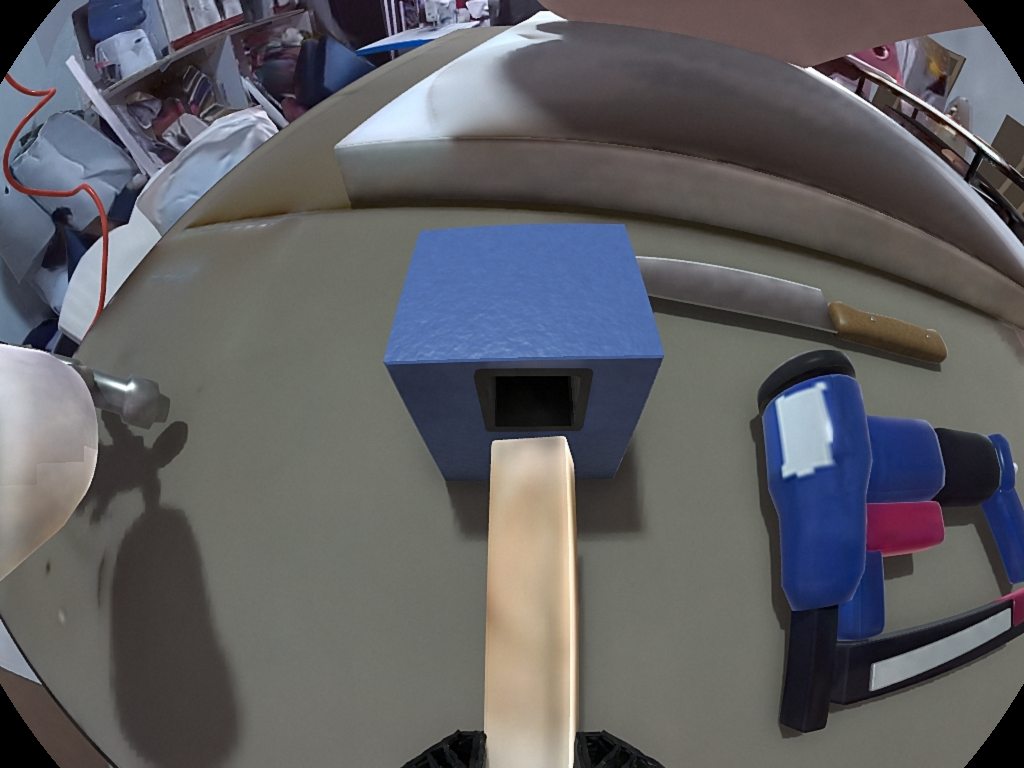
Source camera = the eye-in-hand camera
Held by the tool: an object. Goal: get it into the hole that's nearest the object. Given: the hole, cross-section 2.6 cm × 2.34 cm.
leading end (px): (535, 450)
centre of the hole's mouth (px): (533, 403)
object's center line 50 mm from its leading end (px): (534, 656)
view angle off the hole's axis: 58 degrees
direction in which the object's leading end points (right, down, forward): [0.02, -0.87, 0.49]
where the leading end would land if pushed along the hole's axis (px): (534, 401)
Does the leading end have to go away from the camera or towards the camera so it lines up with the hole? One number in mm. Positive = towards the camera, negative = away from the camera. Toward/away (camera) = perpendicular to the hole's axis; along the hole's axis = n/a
-0.9
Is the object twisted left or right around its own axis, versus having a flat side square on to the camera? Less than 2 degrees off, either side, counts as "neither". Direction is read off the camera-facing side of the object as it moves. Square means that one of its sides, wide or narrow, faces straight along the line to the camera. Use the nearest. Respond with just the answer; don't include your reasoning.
left
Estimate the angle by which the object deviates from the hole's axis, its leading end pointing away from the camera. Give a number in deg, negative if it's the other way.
-5
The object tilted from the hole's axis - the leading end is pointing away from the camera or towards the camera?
towards
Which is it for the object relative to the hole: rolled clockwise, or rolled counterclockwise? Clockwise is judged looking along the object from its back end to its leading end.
counterclockwise
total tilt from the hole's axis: 5 degrees
